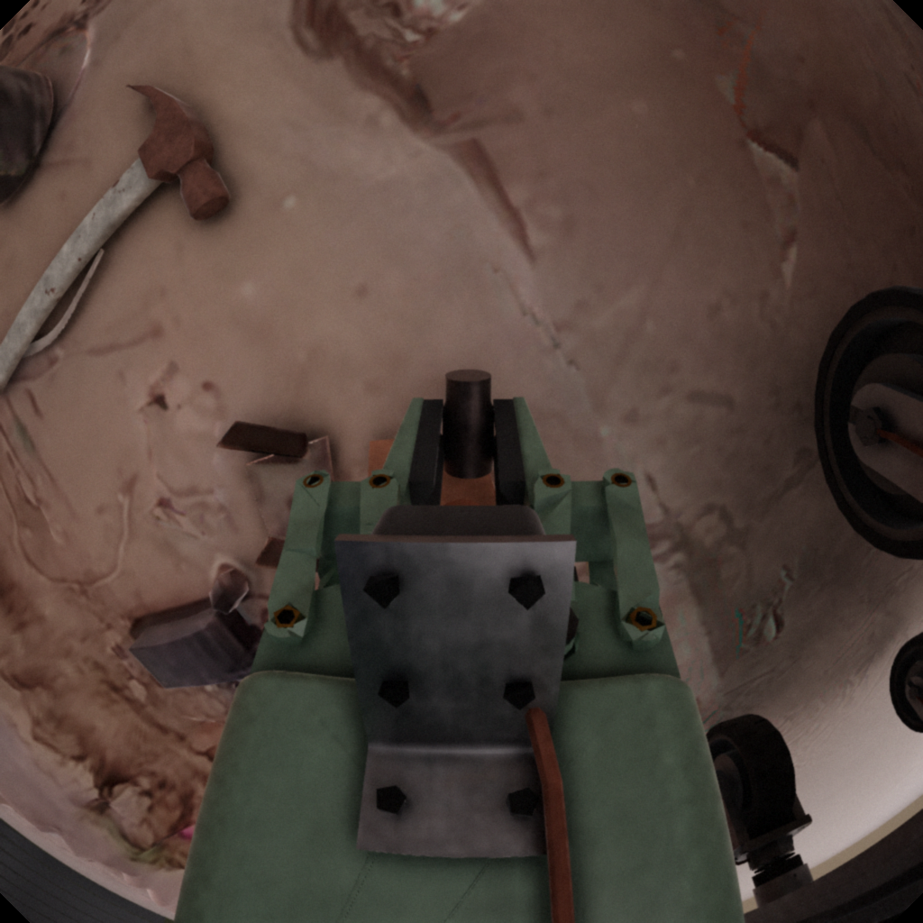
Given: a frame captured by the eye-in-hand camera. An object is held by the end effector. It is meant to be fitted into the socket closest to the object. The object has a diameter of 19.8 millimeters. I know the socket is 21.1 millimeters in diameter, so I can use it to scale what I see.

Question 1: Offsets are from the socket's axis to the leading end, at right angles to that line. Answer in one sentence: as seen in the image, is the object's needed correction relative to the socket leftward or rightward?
Its needed correction is leftward.

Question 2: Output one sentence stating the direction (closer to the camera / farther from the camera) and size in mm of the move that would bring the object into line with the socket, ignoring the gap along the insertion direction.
Move it 1.8 mm closer to the camera.

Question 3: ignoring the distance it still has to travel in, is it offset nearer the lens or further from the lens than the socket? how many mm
further from the lens, 1.8 mm

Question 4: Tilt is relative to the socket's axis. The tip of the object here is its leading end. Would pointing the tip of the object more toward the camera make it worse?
Yes
